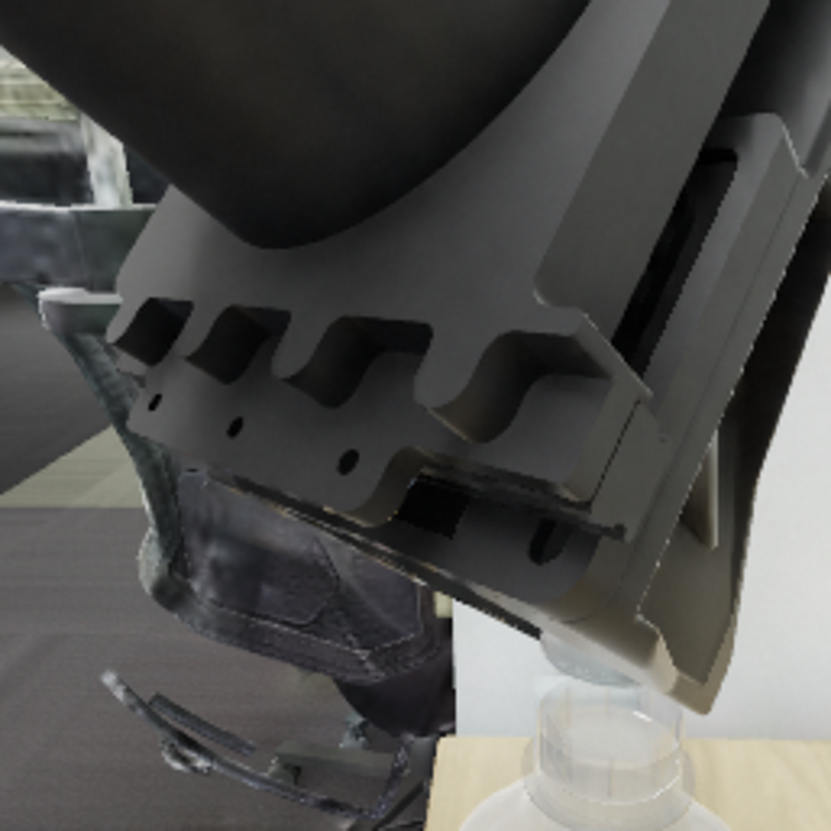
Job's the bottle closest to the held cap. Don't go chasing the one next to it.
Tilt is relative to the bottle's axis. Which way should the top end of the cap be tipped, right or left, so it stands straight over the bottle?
It should be tipped right.

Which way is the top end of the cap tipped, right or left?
It's tipped left.

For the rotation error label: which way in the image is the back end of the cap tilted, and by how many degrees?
Left, 3°

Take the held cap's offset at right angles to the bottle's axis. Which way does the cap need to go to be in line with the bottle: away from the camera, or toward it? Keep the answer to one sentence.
It needs to go toward the camera.

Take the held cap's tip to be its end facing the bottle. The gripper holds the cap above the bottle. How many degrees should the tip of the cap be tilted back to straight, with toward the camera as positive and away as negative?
-3°
